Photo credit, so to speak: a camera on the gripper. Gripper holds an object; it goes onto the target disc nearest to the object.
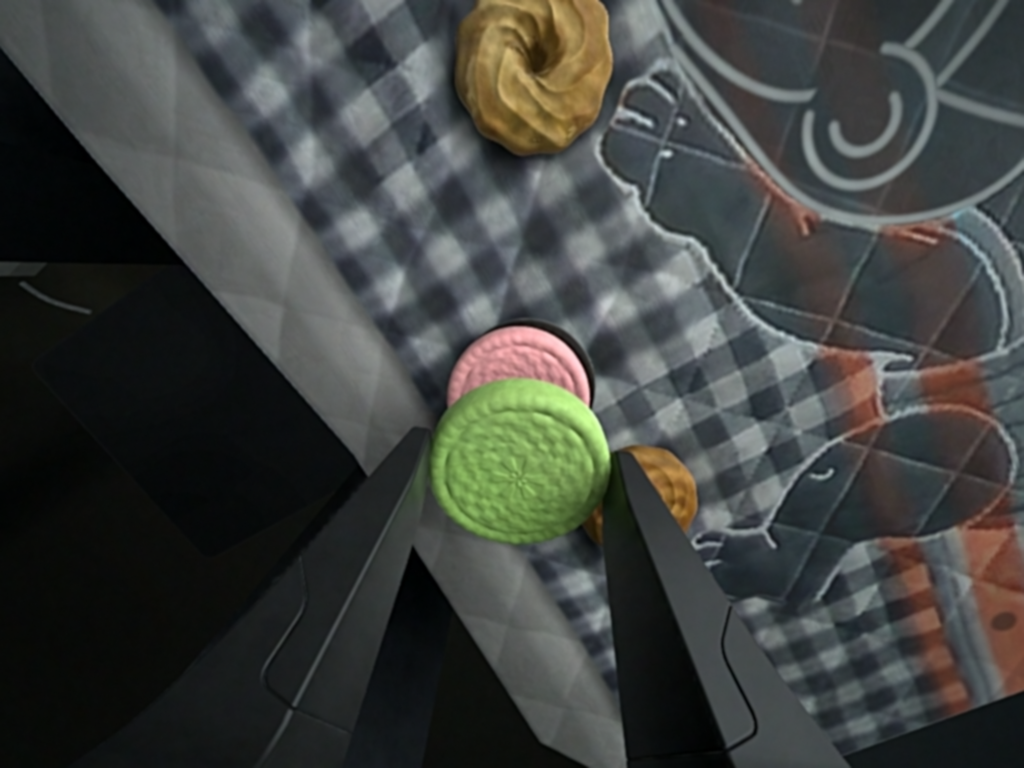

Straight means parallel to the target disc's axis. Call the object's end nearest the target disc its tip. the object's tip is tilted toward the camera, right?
yes
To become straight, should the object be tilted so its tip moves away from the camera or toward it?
It should be tilted so its tip moves away from the camera.
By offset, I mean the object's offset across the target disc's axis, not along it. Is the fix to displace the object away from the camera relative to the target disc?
No
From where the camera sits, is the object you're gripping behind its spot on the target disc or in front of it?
Behind
